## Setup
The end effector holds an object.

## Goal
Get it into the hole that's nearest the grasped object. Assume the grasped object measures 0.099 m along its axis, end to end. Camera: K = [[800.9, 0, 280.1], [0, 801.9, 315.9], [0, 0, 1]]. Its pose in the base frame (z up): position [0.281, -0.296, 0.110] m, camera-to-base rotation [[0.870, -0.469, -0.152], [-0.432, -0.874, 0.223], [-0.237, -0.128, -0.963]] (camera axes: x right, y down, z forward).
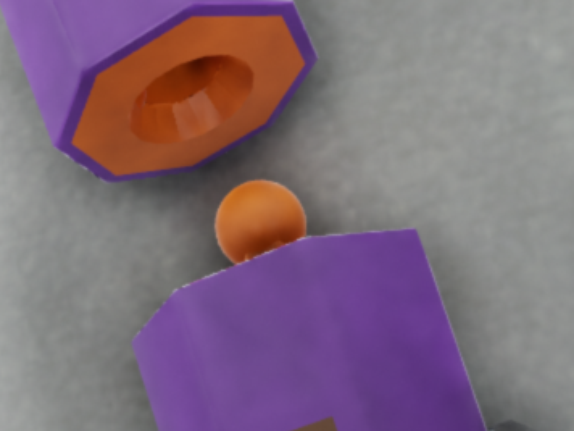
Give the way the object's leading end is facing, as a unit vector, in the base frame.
[0.13, 0.99, -0.06]
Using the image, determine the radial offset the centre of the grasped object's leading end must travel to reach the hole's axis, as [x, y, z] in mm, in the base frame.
[-1.7, 0.0, -1.3]
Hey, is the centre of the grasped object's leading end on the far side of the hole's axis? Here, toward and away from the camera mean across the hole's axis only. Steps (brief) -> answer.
Leading end at [247, 186], hole at [191, 101]
Gap along the axis ≈ 14.6 mm
Pushed straight in, it lands at [199, 90]
Its miss has a component of 6.2 px to the near side
Scale that way ≈ 4.14 px/mm
Offset = 6.2 / 4.14 = 1.5 mm
So: No
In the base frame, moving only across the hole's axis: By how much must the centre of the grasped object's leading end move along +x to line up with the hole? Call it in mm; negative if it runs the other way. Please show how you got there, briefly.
Move right ≈ -1.5 mm, along [0.99, 0.00, -0.13]
Move to the far side ≈ 1.5 mm, along [-0.13, -0.02, -0.99]
x: -1.5 × 0.99 + 1.5 × -0.13 = -1.7 mm
So: -1.7
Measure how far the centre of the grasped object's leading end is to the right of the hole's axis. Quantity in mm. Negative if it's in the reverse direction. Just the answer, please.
1.5
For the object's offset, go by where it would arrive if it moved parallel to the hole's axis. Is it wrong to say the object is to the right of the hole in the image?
No
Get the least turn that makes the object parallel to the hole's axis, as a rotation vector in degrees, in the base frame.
[2, 0, 7]
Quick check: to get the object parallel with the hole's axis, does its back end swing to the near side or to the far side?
Far side
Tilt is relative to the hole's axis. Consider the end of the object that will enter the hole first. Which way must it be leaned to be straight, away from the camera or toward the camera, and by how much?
Toward the camera, 2°
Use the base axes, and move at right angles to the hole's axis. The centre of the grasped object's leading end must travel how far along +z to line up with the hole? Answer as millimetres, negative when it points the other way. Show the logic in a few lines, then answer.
Move right ≈ -1.5 mm, along [0.99, 0.00, -0.13]
Move to the far side ≈ 1.5 mm, along [-0.13, -0.02, -0.99]
z: -1.5 × -0.13 + 1.5 × -0.99 = -1.3 mm
So: -1.3
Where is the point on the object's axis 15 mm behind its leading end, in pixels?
[284, 298]
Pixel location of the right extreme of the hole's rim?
[250, 71]
